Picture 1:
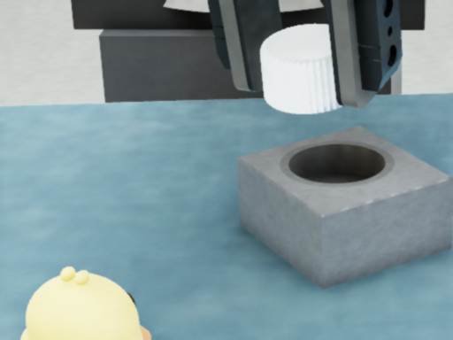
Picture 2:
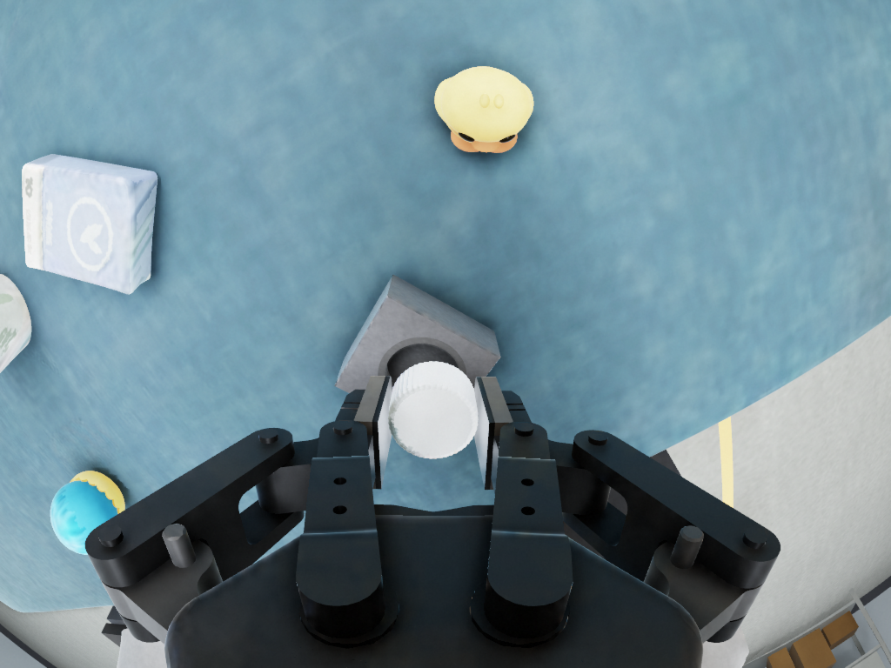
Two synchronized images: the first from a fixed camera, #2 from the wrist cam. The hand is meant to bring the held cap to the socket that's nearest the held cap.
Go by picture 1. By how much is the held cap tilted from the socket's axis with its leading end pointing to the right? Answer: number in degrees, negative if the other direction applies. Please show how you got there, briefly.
Leading end at [312, 92]
10 mm back along its center line: [309, 62]
If it were straight, that would be at [311, 61]
The difference has a component of 2.0 px to the left
At about 3.3 px/mm, that's 2.0 / 3.3 = 0.6 mm
Its back end leans asin(0.6 / 10) = 3° that way, so its leading end points to the right
Answer: 3
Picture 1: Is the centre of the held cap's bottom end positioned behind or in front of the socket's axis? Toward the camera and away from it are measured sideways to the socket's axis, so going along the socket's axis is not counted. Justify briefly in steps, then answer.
Picture 1: leading end at [312, 92], socket at [336, 163]
Picture 2: leading end at [433, 399], socket at [422, 376]
Let g be the gap along the axis, d the offset away from picture 1's camera, and s the offset to the right in picture 1
s ≈ -7.1 mm
In picture 1 it looks 21.9 mm out along the axis: 0.91 g + 0.41 d = 21.9
In picture 2 it looks 4.3 mm across the axis (right is positive): 0.52 d - 0.86 s = 4.3
Solving: g = 25.6 mm, d = -3.5 mm
Answer: In front
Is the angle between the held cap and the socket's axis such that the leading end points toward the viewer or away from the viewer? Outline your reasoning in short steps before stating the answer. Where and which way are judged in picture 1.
If it were straight, the held cap would be seen about 69° from end-on
It's seen about 64° from end-on
Its back end leans 69 - 64 = 5° toward the viewer, so its leading end points away from the viewer
Answer: Away
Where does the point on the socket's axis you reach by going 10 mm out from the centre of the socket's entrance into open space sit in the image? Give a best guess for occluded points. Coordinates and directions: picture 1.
[336, 134]
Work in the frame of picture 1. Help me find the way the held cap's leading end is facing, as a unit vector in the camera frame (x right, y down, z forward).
[0.12, 0.86, 0.49]
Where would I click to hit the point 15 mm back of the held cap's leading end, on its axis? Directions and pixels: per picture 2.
[433, 421]
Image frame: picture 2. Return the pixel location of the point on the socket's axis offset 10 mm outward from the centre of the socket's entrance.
[421, 390]
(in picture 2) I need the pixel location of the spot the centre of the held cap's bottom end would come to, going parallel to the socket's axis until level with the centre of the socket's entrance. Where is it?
[433, 363]
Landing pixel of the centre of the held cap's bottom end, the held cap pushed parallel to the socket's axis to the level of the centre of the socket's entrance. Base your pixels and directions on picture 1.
[314, 168]
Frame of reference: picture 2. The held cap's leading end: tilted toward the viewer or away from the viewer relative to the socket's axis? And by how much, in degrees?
Away, 7°
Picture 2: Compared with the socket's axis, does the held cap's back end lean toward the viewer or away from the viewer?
Toward
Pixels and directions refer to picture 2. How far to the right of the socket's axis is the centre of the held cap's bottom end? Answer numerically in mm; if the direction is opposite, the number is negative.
4.5
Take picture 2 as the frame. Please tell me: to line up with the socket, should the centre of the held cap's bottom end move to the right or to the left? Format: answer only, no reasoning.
Left
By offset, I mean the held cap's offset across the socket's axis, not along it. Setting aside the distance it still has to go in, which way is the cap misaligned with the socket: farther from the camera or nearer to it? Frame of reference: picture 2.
Nearer
